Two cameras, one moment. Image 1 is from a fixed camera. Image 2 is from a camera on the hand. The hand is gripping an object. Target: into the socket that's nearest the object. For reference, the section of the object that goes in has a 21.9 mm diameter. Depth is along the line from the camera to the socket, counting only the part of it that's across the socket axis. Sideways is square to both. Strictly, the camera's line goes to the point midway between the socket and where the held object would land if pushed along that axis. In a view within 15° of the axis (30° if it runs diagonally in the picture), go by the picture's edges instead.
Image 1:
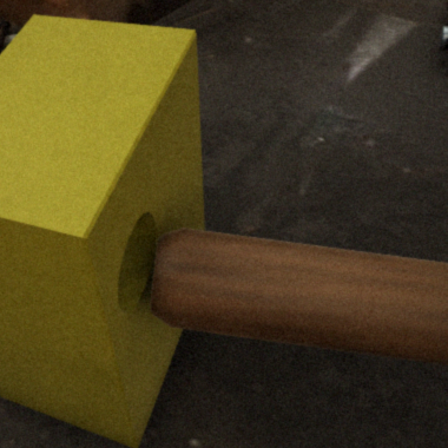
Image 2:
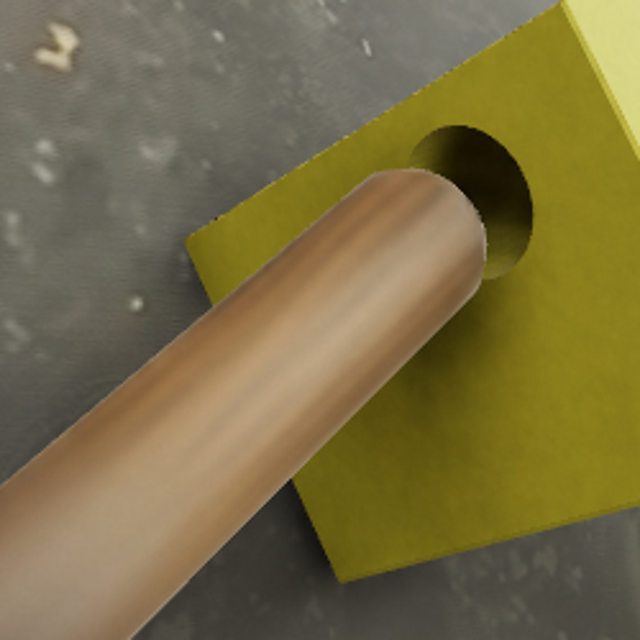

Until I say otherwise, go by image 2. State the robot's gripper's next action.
Tilt the object's tail end 14.8° toward the top of the picture and 8.3° nearer to the camera, pivoting on its leading end. Move the object 1 mm toward the top of the picture and 3 mm nearer to the camera. Then guide it straight in.
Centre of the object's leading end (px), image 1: (153, 273)
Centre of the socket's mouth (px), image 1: (137, 262)
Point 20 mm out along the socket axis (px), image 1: (227, 285)
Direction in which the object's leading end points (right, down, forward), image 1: [-0.98, -0.12, 0.14]
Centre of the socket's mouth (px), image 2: (465, 203)
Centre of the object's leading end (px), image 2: (437, 219)
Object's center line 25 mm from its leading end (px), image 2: (326, 321)
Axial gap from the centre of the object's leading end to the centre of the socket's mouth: 3 mm
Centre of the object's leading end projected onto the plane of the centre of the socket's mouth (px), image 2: (451, 213)
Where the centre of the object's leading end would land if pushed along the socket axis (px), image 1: (140, 270)
